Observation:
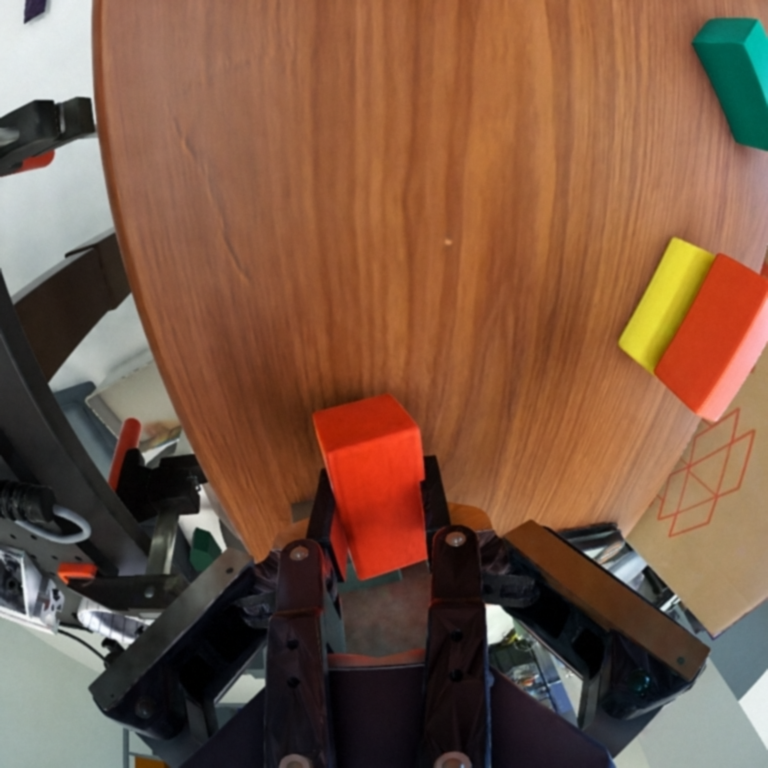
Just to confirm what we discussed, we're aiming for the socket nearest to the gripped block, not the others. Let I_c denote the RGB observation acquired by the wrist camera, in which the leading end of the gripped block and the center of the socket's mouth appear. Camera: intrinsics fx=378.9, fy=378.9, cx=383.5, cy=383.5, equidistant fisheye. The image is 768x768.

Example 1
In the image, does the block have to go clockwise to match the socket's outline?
Yes.

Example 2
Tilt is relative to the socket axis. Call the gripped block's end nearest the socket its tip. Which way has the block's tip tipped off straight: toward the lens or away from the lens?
Toward the lens, by 12°.

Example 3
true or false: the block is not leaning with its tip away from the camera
true

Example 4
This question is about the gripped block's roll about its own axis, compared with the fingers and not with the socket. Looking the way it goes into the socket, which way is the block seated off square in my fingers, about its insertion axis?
Counterclockwise

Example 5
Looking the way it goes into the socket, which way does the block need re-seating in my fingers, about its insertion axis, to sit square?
Clockwise

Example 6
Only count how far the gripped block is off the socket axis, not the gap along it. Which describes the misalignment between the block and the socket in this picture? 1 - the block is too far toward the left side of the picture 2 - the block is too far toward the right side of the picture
2

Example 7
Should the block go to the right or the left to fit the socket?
It should go to the left.
